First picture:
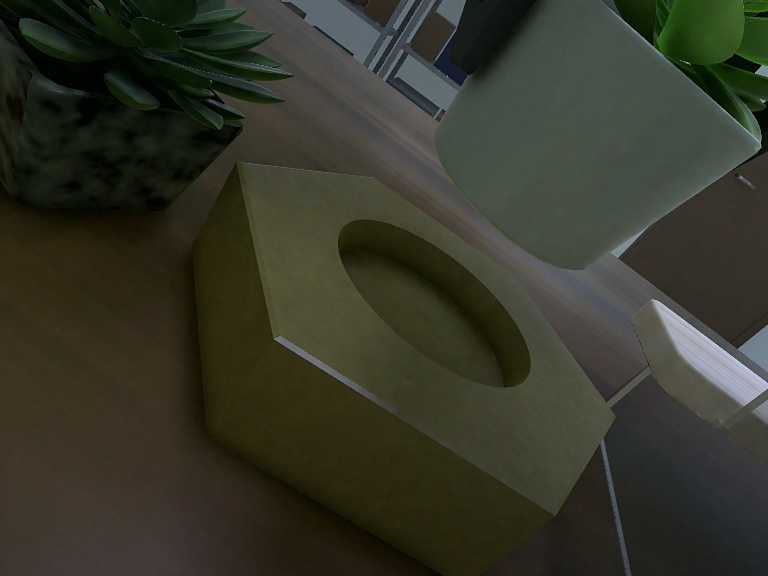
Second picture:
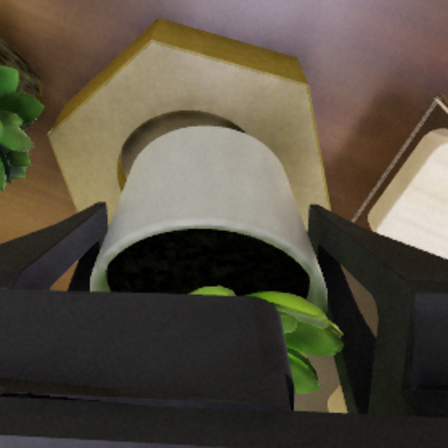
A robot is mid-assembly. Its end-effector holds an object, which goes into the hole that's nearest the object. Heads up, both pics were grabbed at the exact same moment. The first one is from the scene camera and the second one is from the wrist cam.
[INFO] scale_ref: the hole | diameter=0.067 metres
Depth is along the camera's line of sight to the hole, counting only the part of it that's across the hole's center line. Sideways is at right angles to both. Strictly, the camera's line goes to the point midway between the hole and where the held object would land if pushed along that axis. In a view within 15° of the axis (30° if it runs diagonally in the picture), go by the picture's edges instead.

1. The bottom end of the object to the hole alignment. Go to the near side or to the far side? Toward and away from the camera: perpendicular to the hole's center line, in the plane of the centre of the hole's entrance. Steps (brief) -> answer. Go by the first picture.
The first picture: leading end at (510, 197), hole at (438, 295)
The second picture: leading end at (207, 185), hole at (190, 176)
Let g be the gap along the axis, d the offset away from the first picture's camera, and s the offset to the right in the first picture
s ≈ -1.9 mm
In the first picture it looks 35.8 mm out along the axis: 0.92 g + 0.39 d = 35.8
In the second picture it looks 3.0 mm out along the axis: 0.57 g - 0.73 d + 0.37 s = 3.0
Solving: g = 30.9 mm, d = 19.0 mm
Answer: near side
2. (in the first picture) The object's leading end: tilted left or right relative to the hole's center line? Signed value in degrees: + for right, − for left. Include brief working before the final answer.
Leading end at (510, 197)
50 mm back along its center line: (649, 51)
If it were straight, that would be at (637, 43)
The difference has a component of 14.0 px right
At about 4.01 px/mm, that's 14.0 / 4.01 = 3.5 mm
Its back end leans asin(3.5 / 50) = 4° that way, so its leading end points left
Answer: -4
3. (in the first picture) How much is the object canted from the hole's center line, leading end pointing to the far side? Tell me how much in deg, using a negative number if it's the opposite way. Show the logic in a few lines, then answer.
If it were straight, the object would be seen about 79° from end-on
It's seen about 73° from end-on
Its back end leans 79 - 73 = 6° to the near side, so its leading end points to the far side
Answer: 6
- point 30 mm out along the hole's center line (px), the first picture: (505, 215)
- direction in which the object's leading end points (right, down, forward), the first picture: [-0.56, 0.63, 0.54]
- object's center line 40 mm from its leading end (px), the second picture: (206, 274)
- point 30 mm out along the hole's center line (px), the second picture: (186, 219)
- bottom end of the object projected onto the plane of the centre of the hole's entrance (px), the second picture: (207, 143)
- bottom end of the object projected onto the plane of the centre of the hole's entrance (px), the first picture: (448, 273)
